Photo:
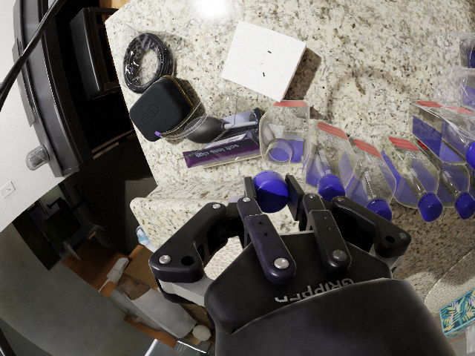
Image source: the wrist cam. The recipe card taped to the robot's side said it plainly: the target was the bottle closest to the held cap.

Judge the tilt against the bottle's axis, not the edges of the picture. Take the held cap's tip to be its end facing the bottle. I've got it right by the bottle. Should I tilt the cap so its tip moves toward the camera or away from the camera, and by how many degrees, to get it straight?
Tip toward the camera, 14°
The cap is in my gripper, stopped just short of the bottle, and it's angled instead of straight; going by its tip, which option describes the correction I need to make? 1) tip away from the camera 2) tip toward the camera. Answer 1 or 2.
2
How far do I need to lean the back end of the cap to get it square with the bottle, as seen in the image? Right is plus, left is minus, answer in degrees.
-19°
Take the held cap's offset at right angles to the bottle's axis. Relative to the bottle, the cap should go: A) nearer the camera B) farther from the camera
A
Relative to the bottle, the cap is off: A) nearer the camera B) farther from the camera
B
